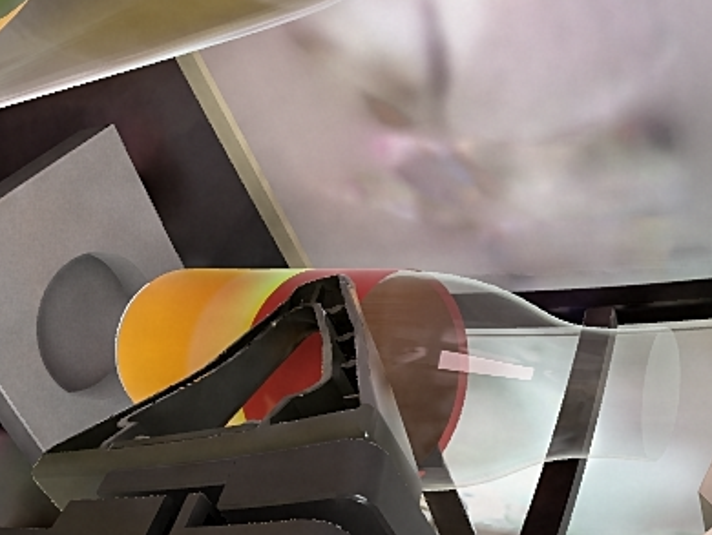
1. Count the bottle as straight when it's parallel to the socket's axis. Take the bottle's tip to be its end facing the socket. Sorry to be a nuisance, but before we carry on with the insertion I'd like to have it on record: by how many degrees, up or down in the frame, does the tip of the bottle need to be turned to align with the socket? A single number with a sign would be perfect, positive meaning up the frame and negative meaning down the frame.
-2°
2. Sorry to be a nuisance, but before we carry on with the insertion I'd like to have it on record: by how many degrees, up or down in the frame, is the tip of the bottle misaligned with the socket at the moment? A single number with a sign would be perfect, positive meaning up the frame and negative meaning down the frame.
+2°
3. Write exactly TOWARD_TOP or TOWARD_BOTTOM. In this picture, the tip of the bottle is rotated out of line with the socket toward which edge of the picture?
TOWARD_TOP
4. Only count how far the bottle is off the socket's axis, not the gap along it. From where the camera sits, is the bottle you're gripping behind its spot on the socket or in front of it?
Behind
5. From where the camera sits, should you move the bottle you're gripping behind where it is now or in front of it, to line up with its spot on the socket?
In front
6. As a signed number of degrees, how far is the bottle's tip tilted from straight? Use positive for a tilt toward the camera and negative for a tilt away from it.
-8°
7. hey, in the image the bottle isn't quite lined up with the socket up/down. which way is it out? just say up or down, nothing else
down
